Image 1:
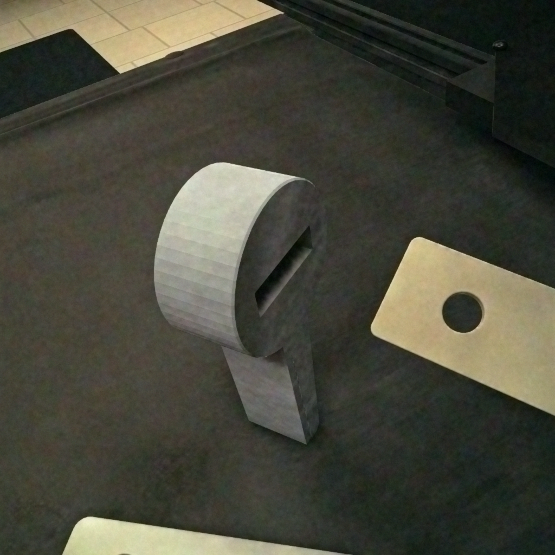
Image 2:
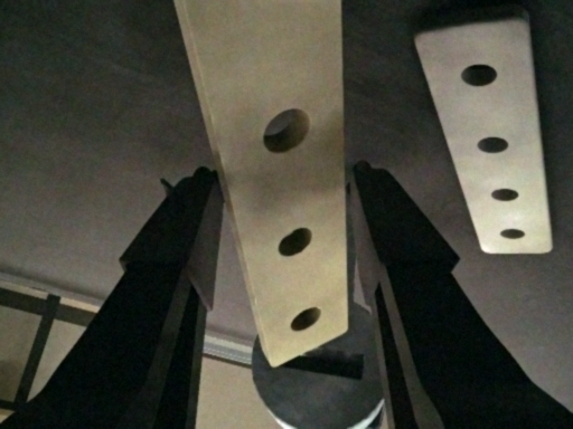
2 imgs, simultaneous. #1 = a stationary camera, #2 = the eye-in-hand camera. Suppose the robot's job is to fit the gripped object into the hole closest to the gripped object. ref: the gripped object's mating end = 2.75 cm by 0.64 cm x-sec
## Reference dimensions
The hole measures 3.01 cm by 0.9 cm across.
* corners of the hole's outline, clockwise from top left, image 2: (282, 341), (364, 354), (361, 380), (277, 366)
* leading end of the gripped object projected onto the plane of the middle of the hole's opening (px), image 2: (311, 362)
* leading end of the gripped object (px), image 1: (389, 284)
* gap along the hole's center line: 29 mm
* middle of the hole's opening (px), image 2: (321, 360)
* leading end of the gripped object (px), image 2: (306, 342)

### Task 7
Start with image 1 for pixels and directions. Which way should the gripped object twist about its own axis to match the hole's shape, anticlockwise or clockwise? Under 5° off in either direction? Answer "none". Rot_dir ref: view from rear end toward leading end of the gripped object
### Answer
clockwise

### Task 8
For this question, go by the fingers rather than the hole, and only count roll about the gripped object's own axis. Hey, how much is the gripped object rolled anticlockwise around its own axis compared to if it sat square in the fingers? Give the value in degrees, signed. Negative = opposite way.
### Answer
+26
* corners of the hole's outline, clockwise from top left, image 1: (309, 224), (312, 249), (260, 318), (254, 293)
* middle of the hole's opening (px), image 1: (285, 269)
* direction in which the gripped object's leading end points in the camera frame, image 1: [-0.89, -0.39, 0.24]
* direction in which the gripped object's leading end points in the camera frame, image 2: [0.08, 0.65, 0.76]

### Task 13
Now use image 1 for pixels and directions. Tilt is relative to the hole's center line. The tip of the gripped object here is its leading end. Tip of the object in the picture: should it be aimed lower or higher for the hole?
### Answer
lower
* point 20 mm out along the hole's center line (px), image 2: (319, 346)

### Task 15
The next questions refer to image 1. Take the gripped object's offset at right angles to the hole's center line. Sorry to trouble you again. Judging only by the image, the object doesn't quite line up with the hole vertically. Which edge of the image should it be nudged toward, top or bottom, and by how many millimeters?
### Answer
Bottom, 3 mm

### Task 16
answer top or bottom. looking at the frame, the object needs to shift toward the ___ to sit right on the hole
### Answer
bottom
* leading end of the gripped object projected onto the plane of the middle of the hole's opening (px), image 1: (291, 258)

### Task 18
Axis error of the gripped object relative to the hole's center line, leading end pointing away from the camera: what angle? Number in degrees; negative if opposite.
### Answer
-12

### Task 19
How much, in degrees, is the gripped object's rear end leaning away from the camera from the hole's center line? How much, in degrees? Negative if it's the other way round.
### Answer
+12
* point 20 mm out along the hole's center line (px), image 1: (352, 288)
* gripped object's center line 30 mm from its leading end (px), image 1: (504, 333)
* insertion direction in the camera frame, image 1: [-0.86, -0.25, 0.45]

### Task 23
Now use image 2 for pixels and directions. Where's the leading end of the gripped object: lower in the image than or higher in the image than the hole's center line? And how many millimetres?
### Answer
lower, 1 mm

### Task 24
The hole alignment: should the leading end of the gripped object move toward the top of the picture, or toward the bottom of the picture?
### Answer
up
